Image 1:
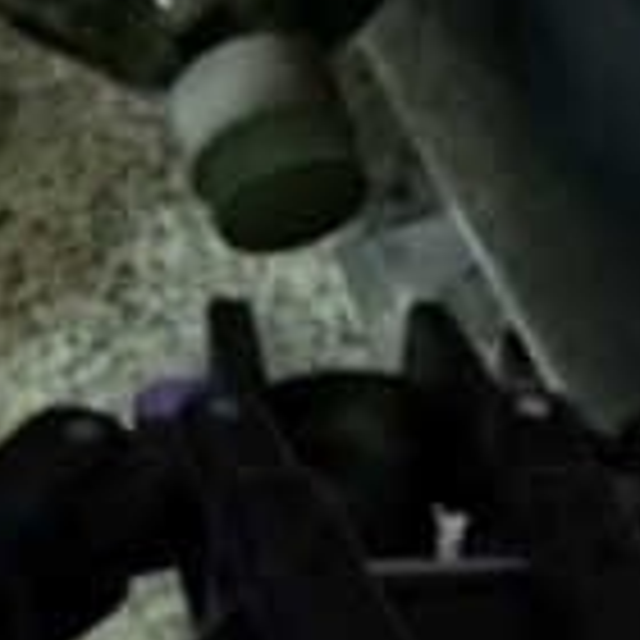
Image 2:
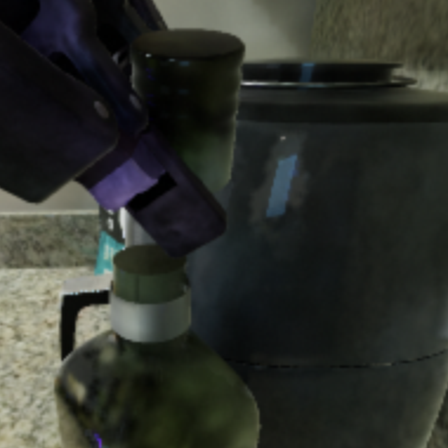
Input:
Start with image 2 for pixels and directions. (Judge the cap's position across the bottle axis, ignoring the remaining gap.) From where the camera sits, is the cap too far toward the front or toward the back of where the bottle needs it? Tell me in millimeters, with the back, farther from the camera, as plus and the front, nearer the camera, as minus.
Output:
-2.5 mm
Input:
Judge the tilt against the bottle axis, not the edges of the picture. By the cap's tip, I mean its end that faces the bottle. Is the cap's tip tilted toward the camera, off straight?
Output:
No.
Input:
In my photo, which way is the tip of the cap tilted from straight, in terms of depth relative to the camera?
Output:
Away from the camera
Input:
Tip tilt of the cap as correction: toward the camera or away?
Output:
As correction, the tip should be tilted 14° toward the camera.
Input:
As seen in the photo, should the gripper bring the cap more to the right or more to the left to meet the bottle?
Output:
It should bring it more to the left.
